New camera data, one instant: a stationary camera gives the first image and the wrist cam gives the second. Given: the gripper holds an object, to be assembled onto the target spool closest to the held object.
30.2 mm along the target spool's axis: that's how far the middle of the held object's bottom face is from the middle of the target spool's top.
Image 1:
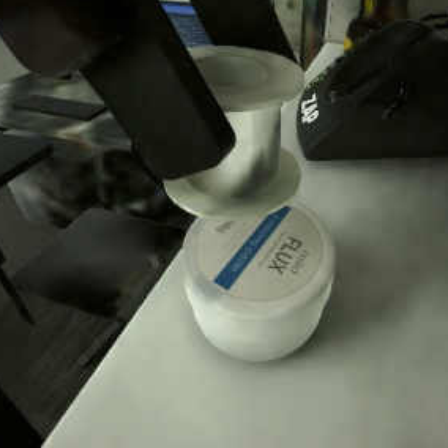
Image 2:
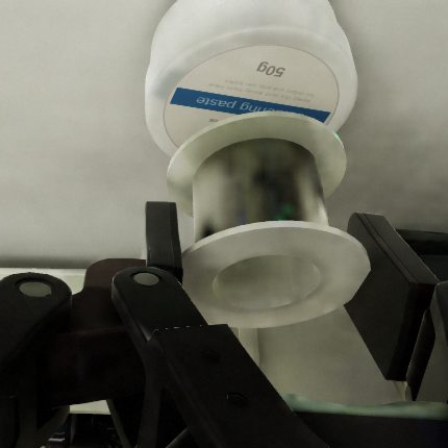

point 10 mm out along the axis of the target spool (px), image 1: (258, 221)
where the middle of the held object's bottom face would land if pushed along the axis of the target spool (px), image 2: (244, 91)
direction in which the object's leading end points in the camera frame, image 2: [0.04, -0.81, 0.59]
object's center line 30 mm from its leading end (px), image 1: (229, 81)
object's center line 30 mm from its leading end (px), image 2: (264, 274)
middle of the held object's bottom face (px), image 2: (253, 173)
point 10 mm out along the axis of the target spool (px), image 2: (251, 136)
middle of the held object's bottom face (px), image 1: (233, 172)
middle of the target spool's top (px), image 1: (259, 241)
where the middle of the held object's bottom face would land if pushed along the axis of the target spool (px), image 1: (237, 241)
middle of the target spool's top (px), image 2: (248, 110)
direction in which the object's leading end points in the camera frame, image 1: [-0.04, 0.83, 0.56]
